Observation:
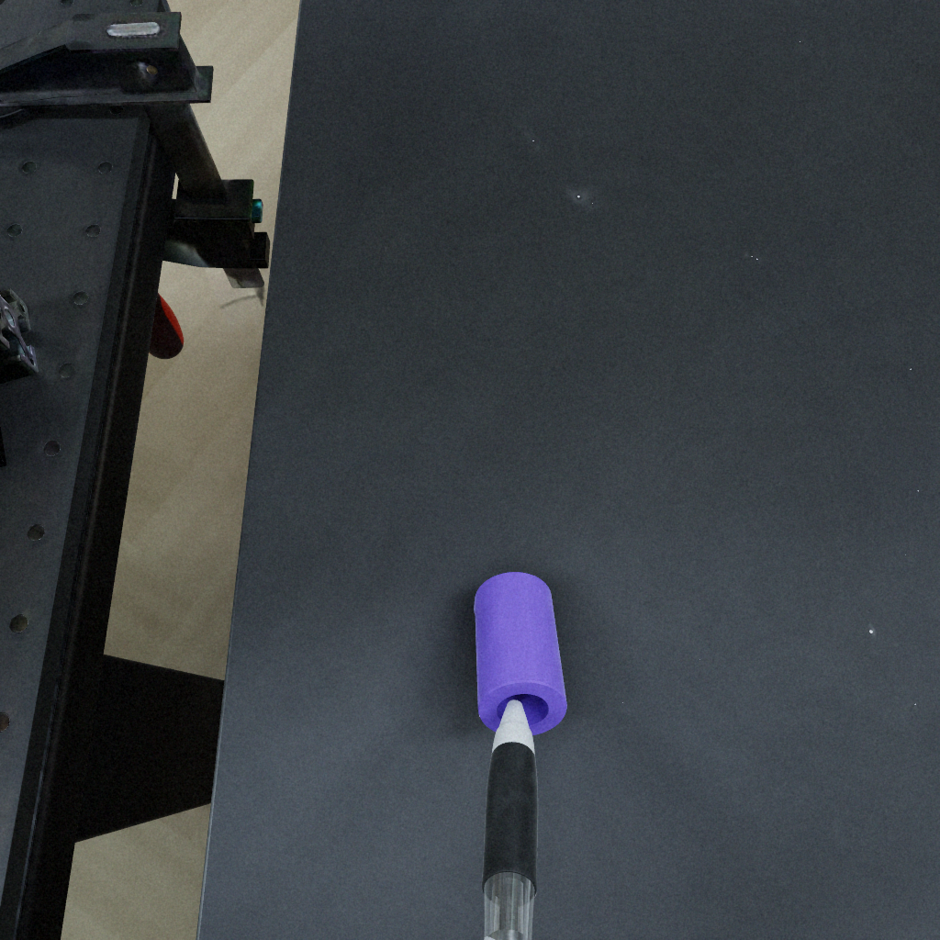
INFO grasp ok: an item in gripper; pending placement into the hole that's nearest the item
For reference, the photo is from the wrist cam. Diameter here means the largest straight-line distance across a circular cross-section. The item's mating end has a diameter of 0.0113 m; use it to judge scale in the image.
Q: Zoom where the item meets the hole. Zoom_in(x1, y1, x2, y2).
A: zoom_in(360, 620, 600, 860)
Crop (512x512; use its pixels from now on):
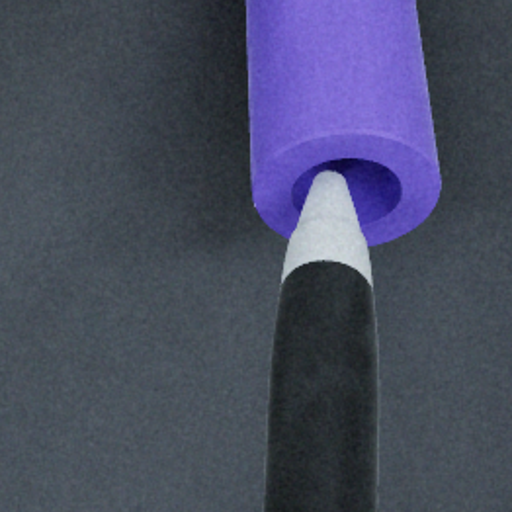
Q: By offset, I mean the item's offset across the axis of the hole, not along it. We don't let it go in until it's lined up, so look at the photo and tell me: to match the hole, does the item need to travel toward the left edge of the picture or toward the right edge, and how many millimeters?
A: Toward the right edge, 2.0 mm
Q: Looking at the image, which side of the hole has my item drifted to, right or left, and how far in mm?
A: Left, 2.0 mm
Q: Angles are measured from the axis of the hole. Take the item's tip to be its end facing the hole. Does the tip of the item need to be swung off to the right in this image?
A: No.
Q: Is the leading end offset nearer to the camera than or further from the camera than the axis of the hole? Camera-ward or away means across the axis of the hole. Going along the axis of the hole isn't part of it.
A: Nearer
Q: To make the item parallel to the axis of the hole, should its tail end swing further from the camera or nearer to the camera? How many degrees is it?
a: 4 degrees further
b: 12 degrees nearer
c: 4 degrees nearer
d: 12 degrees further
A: d
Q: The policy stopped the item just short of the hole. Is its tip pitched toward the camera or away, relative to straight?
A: Its tip is pitched away from the camera.
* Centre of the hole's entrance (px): (346, 193)
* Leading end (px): (329, 181)
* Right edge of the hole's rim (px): (402, 189)
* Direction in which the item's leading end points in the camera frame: [0.07, -0.41, 0.91]
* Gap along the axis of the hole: 1.3 mm
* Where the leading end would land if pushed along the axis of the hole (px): (329, 172)
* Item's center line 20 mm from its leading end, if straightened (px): (341, 330)
